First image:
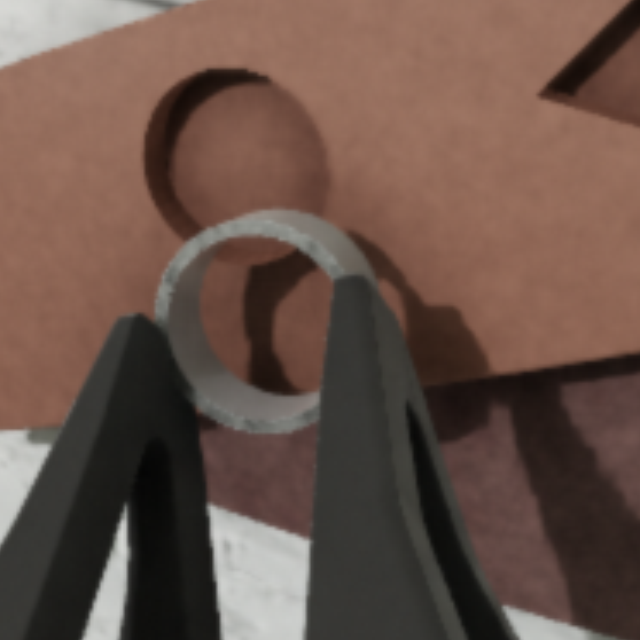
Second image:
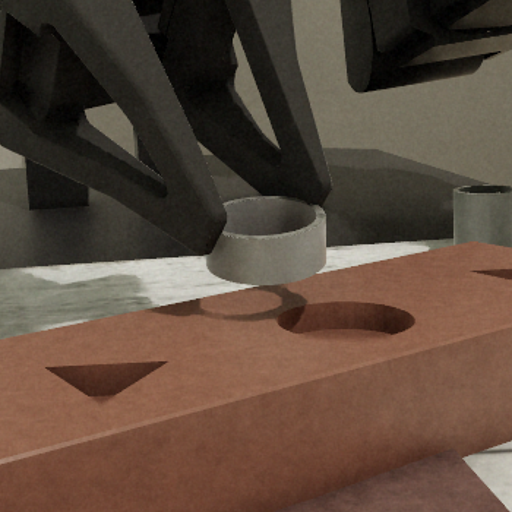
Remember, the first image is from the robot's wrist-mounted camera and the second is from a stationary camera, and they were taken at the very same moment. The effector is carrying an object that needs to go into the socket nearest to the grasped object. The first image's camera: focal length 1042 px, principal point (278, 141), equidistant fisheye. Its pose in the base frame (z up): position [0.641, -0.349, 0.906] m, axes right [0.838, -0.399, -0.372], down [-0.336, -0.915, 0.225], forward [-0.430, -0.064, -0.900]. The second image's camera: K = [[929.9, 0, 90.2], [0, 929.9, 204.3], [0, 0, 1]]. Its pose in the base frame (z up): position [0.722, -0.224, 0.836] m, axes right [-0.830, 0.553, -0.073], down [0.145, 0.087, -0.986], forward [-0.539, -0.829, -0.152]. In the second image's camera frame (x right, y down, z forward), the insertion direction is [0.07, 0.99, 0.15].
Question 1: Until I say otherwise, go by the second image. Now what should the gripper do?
Swing the object's tail end 10° further from the camera, pivoting on its leading end. Shift the object 16.8 mm to the right and 10.3 mm nearer to the camera. Then push it straight in.

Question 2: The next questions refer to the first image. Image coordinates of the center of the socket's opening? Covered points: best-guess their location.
(232, 168)

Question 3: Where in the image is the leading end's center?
(282, 310)

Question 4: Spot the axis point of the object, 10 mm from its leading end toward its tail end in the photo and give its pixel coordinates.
(257, 327)

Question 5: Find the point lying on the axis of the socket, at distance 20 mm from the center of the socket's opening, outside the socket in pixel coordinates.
(167, 208)

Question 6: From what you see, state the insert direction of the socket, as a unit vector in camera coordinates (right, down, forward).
[0.37, -0.23, 0.90]

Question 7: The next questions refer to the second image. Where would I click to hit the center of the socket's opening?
(344, 319)

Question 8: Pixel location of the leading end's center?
(265, 260)

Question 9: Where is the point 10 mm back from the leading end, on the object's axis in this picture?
(263, 220)

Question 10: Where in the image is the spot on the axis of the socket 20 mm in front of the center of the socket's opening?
(341, 229)

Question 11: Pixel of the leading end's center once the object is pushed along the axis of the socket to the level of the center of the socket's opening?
(267, 307)

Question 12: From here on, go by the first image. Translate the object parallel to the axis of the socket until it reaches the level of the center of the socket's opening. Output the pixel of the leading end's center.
(311, 281)

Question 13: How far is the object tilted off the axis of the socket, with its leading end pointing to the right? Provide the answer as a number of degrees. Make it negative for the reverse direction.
-3

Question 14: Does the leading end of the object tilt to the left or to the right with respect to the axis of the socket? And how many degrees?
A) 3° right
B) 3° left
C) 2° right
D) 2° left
B

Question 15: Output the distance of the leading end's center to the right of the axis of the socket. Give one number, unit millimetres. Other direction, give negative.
12.1
